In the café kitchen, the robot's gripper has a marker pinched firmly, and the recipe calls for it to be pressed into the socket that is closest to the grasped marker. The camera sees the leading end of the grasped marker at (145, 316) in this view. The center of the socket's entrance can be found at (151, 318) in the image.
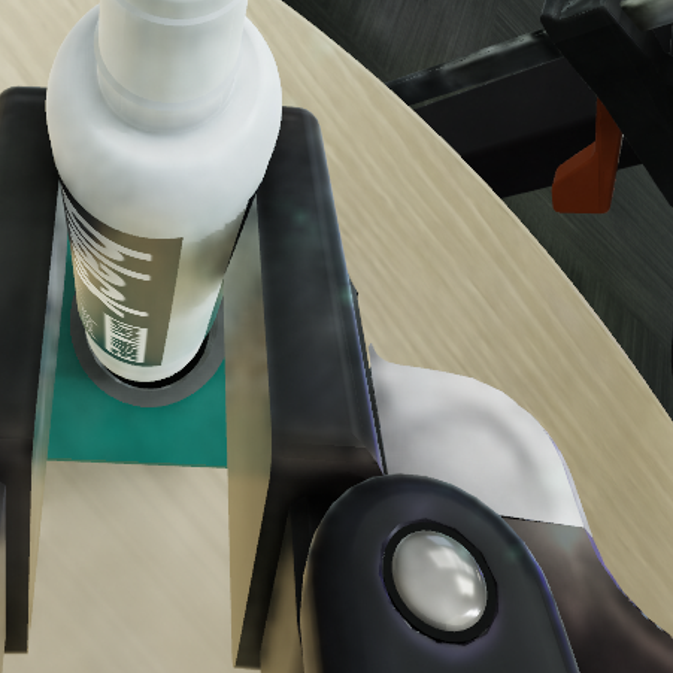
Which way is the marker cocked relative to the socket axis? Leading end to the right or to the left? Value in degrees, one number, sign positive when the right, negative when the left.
-1.0
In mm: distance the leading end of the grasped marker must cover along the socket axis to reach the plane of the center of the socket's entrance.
Hard to tell from nearly end-on: about 0 to 14 mm. A side view would settle it.
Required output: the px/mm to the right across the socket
6.5
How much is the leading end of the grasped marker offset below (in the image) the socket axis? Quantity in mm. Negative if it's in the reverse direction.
0
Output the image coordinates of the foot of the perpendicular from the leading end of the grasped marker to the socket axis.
(151, 317)
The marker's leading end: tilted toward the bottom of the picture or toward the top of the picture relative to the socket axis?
down
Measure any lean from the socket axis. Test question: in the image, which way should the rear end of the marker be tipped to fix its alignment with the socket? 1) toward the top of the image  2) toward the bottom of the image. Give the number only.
2
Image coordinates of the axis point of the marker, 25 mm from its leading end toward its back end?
(149, 281)
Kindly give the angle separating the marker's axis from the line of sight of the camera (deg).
9.8
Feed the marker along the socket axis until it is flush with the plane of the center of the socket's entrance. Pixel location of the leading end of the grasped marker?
(145, 316)
